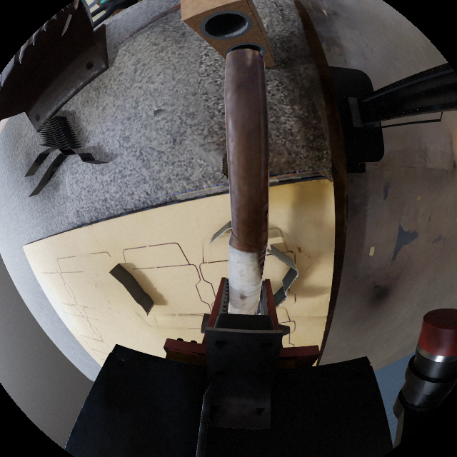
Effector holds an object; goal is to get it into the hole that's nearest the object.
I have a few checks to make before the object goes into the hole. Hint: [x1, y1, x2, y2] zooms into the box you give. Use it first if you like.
[110, 0, 350, 240]
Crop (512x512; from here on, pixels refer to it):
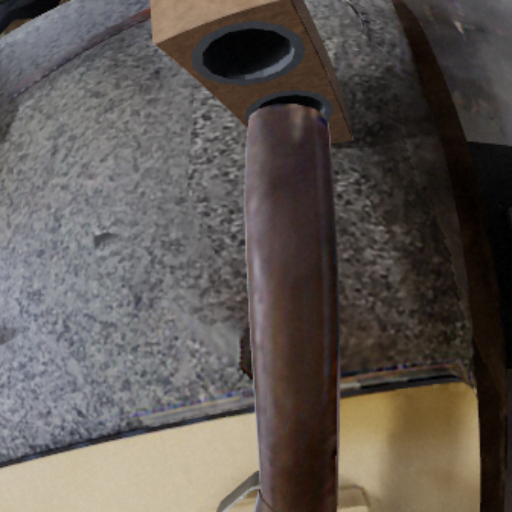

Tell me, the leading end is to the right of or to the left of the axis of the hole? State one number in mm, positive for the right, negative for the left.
8.5

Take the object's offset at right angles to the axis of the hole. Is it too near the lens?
No

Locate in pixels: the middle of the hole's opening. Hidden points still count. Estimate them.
(248, 55)

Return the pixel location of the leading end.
(288, 121)

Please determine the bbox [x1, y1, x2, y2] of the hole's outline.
[202, 28, 294, 79]

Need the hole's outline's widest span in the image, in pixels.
92 px

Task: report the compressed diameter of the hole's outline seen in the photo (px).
49 px

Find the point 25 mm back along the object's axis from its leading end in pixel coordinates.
(290, 185)

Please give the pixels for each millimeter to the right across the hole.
3.2

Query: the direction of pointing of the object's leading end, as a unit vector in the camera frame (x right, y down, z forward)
[-0.01, -0.94, -0.34]

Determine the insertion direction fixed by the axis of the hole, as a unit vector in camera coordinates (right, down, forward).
[-0.12, -0.94, -0.33]

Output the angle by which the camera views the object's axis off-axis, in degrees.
58°

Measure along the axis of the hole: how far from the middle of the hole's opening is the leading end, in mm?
25.2 mm

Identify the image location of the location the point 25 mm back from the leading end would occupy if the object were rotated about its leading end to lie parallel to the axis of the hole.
(299, 184)

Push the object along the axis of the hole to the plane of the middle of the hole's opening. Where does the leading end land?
(277, 68)
